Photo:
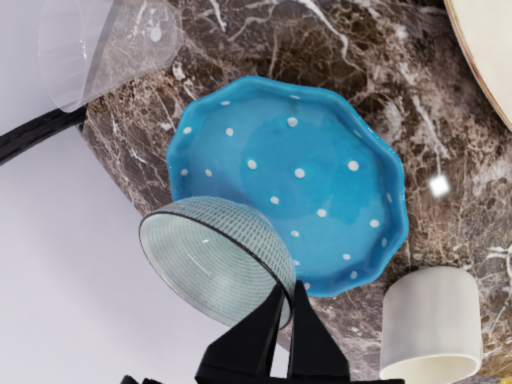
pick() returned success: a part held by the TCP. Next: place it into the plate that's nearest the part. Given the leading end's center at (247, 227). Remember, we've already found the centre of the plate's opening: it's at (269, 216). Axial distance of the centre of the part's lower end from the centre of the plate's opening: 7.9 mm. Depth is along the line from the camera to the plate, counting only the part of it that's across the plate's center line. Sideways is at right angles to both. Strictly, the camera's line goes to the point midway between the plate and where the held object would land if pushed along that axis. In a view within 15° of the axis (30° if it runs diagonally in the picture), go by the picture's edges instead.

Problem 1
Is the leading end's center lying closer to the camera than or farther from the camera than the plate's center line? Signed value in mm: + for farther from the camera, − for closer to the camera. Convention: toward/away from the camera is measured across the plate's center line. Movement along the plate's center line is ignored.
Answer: 15.4
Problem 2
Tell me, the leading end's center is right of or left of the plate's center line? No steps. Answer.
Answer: Left
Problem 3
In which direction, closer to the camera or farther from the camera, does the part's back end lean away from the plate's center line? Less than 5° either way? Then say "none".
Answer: none
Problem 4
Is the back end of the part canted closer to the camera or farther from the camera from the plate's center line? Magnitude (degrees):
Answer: 1° farther
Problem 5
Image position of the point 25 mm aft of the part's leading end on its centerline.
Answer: (232, 249)
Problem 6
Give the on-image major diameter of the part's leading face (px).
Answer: 60
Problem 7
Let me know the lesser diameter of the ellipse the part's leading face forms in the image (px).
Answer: 39
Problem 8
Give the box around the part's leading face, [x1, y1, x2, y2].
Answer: [221, 202, 275, 249]
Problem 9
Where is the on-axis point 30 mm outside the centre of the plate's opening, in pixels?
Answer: (252, 242)
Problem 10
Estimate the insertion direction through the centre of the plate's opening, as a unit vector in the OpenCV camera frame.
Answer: [0.41, -0.51, 0.75]
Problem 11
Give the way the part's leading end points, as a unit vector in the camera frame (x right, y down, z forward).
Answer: [0.42, -0.52, 0.74]
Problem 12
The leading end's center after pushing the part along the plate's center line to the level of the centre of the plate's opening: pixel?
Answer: (252, 221)
